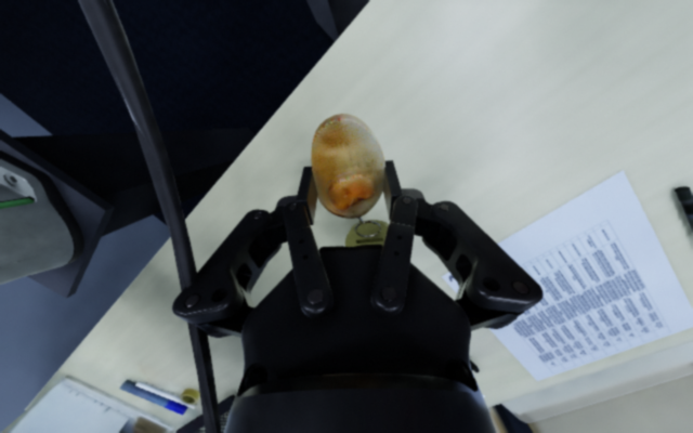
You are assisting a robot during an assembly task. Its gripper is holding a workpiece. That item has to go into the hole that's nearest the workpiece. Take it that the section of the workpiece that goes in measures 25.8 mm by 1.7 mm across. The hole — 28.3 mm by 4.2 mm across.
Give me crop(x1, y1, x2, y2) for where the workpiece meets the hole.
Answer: crop(310, 160, 420, 270)
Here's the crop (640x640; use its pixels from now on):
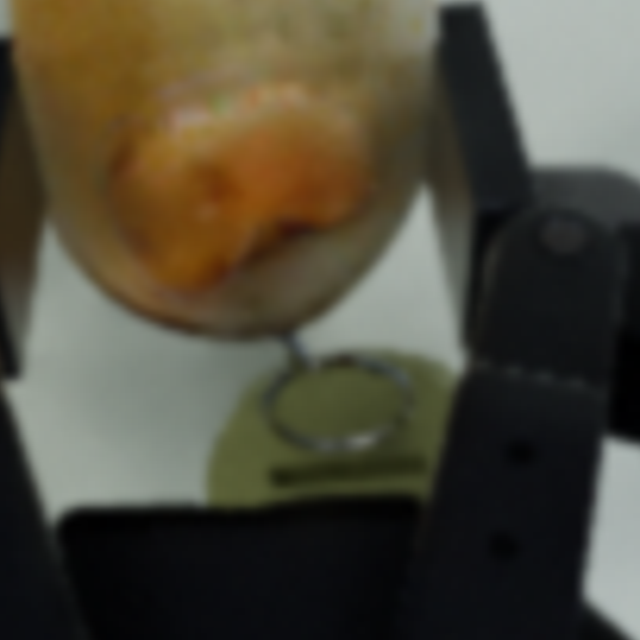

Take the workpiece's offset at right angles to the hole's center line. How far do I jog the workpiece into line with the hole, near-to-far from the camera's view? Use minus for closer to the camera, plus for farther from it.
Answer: -2 mm

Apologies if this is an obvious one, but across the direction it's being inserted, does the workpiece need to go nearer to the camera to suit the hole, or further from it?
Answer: nearer

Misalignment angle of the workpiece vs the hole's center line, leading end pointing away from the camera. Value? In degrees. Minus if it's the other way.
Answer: 0
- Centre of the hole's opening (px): [346, 471]
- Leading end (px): [343, 448]
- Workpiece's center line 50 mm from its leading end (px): [318, 256]
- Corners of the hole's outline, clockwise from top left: [266, 468], [426, 454], [429, 474], [267, 488]
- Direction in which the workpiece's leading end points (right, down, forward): [0.15, 0.62, 0.77]
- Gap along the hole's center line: 4 mm
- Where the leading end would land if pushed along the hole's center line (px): [345, 460]
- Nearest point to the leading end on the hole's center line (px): [344, 459]
